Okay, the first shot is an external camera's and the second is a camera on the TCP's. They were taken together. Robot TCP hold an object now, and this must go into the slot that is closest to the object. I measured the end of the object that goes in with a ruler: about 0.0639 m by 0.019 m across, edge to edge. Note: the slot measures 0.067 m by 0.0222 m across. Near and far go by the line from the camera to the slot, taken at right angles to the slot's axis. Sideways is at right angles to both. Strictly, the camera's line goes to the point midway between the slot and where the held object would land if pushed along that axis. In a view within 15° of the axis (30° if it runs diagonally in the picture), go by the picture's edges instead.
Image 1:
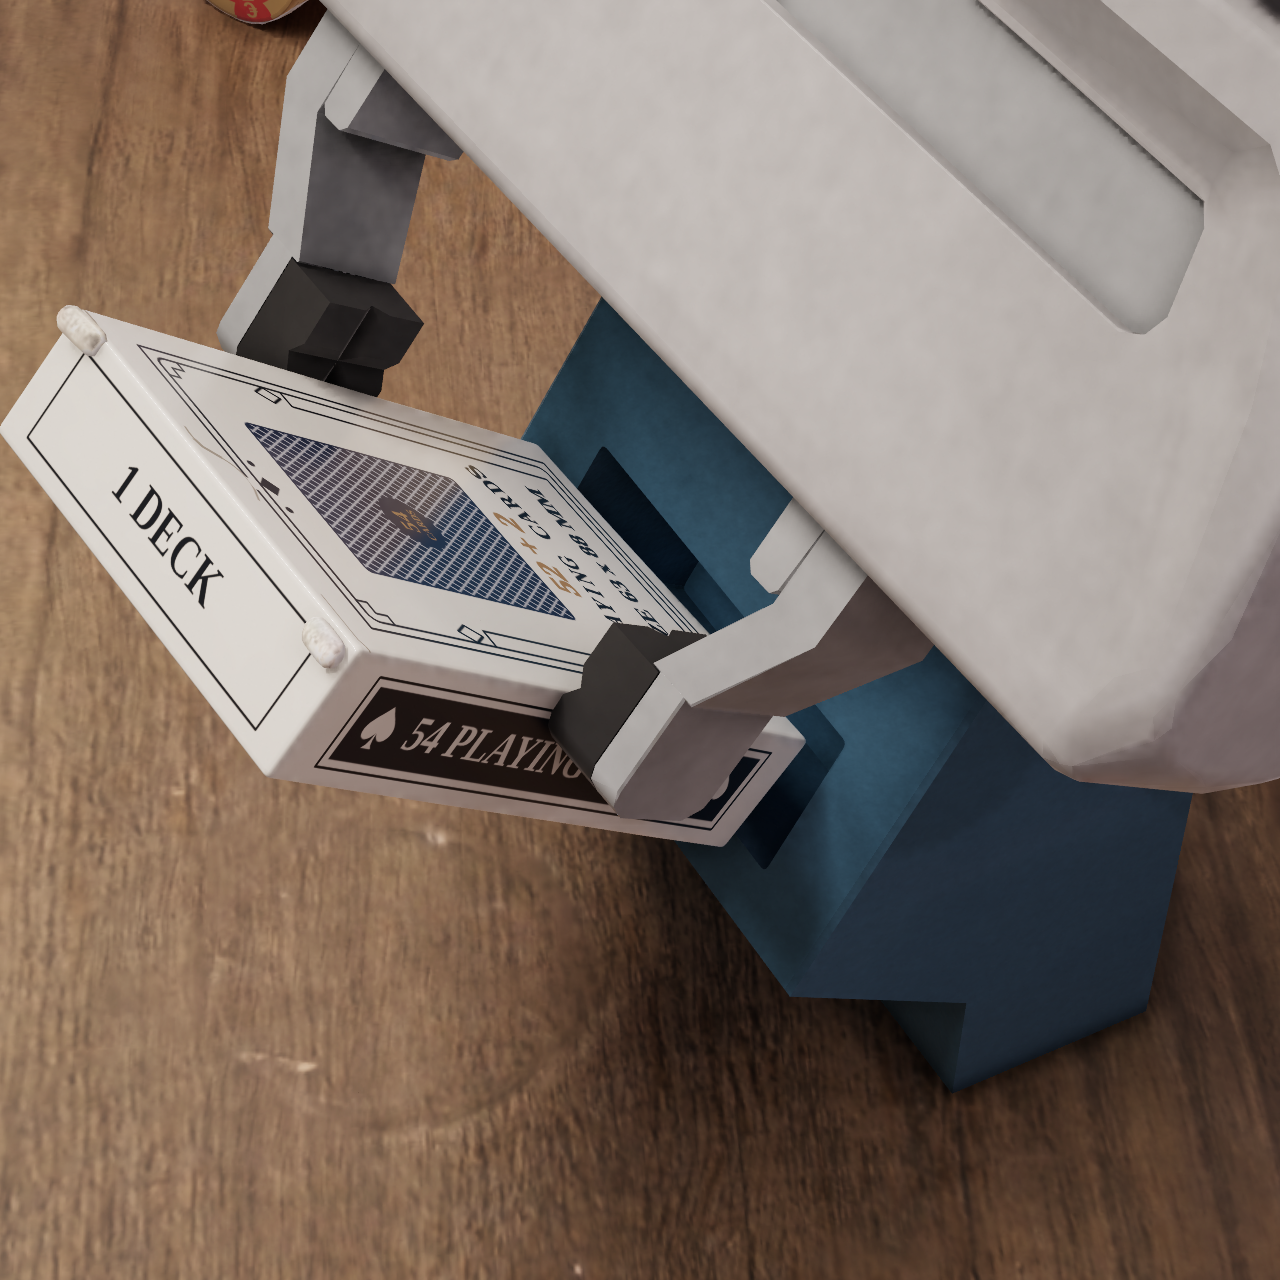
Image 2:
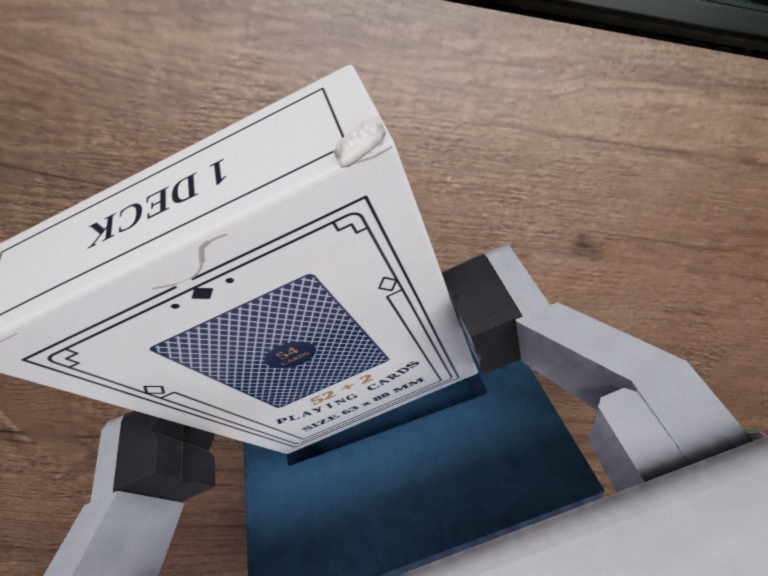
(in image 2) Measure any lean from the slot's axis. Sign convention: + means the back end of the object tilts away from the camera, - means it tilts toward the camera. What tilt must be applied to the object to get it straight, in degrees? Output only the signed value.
+8
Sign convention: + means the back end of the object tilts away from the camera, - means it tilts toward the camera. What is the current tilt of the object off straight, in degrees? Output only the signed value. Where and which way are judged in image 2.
-8
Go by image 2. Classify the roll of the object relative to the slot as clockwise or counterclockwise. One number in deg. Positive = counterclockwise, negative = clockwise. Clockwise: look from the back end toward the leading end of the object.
0
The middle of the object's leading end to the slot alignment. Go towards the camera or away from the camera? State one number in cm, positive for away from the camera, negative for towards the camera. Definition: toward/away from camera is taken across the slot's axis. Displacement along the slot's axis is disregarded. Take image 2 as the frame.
0.06
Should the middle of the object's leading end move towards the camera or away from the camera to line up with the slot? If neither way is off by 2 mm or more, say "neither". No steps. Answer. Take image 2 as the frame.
neither
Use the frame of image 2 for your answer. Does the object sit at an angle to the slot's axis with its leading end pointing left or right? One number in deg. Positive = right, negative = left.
9
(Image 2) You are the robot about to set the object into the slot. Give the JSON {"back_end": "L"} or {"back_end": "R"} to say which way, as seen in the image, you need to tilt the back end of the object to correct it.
{"back_end": "R"}
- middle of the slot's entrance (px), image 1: x=681, y=650
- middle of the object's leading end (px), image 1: x=629, y=640
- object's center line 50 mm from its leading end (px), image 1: x=391, y=585
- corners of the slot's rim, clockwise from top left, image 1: x=603, y=443, x=847, y=743, x=764, y=871, x=531, y=566
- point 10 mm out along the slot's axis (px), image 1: x=627, y=643
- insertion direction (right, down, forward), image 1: [0.74, 0.10, 0.67]
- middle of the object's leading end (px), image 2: x=371, y=386
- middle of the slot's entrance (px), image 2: x=379, y=399
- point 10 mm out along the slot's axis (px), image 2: x=372, y=385
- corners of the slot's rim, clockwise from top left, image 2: x=281, y=404, x=461, y=338, x=488, y=393, x=287, y=466
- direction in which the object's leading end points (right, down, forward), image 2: [0.30, 0.47, 0.83]
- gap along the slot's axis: 1.02 cm
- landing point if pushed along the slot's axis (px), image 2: x=379, y=401
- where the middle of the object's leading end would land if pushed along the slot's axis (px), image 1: x=684, y=647
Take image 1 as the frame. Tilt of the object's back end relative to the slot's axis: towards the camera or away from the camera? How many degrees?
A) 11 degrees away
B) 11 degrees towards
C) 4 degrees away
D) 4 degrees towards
B
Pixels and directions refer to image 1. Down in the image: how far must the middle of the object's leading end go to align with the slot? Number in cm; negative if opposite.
0.04
